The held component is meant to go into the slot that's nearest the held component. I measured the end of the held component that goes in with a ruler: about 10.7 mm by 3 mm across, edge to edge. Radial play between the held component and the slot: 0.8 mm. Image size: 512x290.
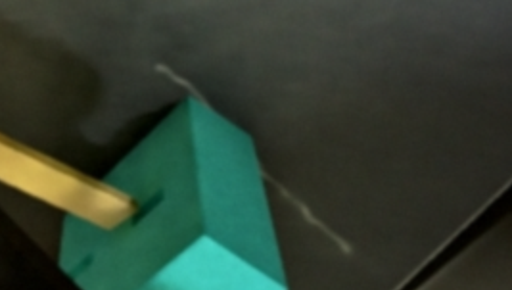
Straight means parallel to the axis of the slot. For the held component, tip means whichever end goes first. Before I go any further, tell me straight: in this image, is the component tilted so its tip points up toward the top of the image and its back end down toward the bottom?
Yes

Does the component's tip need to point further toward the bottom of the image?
Yes

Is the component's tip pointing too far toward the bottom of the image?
No

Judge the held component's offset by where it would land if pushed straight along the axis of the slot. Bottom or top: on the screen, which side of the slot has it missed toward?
bottom

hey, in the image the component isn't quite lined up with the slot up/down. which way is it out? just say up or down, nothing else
down

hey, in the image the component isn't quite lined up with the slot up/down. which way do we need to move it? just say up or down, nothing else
up

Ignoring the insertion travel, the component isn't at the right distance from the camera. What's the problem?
It's too far from the camera.

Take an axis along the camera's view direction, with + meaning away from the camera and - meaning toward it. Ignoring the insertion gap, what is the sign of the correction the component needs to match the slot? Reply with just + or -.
-

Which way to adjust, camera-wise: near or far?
Near.

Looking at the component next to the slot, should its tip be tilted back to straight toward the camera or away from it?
Its tip should be tilted back toward the camera.

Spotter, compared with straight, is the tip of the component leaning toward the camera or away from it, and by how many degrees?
Away from the camera, 16°
